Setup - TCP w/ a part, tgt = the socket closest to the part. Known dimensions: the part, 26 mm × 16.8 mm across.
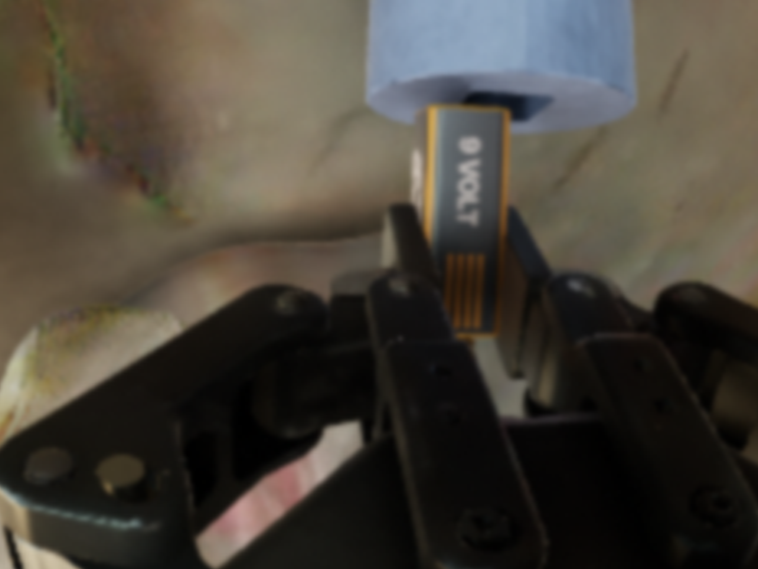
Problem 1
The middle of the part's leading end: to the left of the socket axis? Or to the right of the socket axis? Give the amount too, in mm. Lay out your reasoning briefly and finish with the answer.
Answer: Leading end at [459, 110], socket at [500, 108]
Gap along the axis ≈ 2.9 mm
Pushed straight in, it lands at [459, 97]
Its miss has a component of 40.9 px left
Scale that way ≈ 4.63 px/mm
Offset = 40.9 / 4.63 = 8.8 mm
Final answer: Left, 8.8 mm
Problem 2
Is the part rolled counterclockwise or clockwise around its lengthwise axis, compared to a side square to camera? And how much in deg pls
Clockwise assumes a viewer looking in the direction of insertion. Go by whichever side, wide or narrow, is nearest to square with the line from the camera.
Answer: Clockwise, 10 degrees
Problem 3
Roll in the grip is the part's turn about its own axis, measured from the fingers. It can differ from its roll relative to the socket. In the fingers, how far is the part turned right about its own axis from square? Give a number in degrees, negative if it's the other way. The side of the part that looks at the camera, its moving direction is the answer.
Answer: -1
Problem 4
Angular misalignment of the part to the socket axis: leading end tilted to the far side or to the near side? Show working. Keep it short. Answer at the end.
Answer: If it were straight, the part would be seen about 77° from end-on
It's seen about 86° from end-on
Its tail end leans 86 - 77 = 9° to the far side, so its leading end points to the near side
Final answer: Near side
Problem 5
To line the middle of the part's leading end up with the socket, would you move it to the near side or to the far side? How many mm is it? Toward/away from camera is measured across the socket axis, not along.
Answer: Hard to tell from this view: somewhere between 5.0 mm to the far side and 19.0 mm to the far side. I'd look again from closer, or from another side.
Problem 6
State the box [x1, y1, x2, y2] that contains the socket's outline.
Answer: [448, 90, 559, 122]
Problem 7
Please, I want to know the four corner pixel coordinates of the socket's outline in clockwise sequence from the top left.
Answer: [471, 90], [559, 96], [524, 122], [448, 117]
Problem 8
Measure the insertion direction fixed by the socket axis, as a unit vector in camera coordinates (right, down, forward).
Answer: [0.06, -0.98, 0.18]
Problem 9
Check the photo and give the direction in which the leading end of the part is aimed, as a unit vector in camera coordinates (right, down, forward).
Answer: [0.04, -1.00, 0.04]
